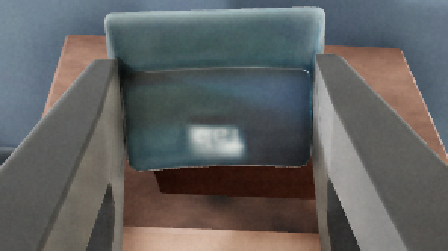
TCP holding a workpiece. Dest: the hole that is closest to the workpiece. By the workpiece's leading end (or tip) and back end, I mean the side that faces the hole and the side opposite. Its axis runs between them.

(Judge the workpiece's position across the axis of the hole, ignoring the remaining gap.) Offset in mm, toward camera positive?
3.6 mm

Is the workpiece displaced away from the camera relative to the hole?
No

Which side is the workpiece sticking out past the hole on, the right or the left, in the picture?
left

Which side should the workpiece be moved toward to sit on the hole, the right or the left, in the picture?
right

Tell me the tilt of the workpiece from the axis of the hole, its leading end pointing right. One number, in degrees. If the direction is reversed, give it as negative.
4

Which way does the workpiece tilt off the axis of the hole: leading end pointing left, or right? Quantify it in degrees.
Right, 4°

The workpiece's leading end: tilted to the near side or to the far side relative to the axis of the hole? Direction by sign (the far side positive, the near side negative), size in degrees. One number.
3
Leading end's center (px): (218, 149)
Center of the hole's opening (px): (254, 168)
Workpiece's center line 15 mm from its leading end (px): (215, 47)
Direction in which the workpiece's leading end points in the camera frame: [0.03, 0.92, 0.38]
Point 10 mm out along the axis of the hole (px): (259, 102)
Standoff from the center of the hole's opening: 4.9 mm
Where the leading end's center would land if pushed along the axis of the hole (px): (216, 181)
